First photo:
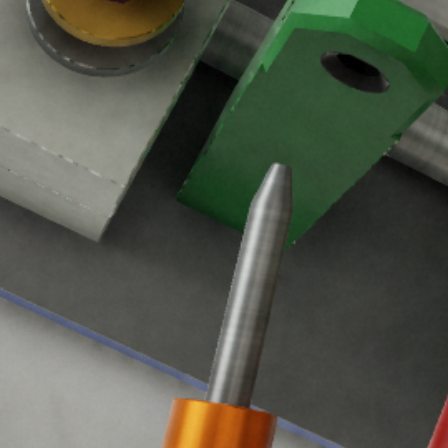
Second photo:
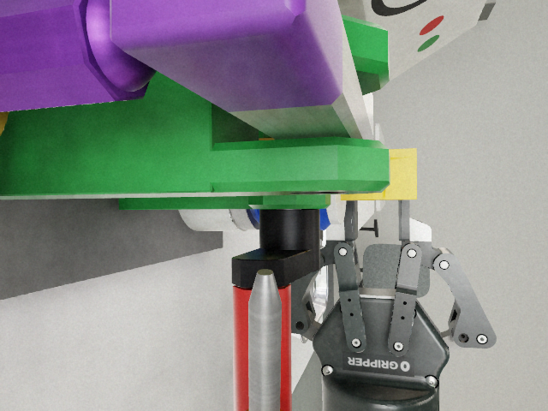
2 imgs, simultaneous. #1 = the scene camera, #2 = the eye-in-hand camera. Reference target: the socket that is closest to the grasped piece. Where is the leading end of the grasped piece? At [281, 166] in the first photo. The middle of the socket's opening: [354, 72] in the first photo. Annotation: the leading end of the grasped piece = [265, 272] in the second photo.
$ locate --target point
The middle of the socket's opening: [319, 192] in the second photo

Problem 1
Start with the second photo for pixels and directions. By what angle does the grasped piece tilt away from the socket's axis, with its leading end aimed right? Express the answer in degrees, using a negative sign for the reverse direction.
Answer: 1

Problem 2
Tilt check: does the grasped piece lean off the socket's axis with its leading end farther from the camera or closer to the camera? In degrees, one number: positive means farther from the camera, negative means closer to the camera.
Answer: -15

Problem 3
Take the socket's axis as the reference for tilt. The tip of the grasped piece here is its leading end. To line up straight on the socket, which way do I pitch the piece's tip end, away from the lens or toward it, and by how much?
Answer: Away from the lens, 15°

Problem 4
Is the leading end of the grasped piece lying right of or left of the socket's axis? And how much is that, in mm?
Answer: Left, 9.5 mm

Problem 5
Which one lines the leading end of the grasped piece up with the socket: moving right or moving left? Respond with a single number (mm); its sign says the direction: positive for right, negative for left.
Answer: 9.5
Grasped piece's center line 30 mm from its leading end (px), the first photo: [231, 383]
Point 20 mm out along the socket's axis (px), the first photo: [293, 196]
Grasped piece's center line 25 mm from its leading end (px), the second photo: [264, 394]
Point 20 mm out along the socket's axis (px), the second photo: [319, 306]
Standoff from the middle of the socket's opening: 13.9 mm
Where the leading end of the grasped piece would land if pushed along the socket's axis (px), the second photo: [264, 193]
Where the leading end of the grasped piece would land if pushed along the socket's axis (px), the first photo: [323, 84]

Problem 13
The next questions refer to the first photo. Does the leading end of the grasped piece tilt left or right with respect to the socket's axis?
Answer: Left

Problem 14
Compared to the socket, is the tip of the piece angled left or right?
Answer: Left.
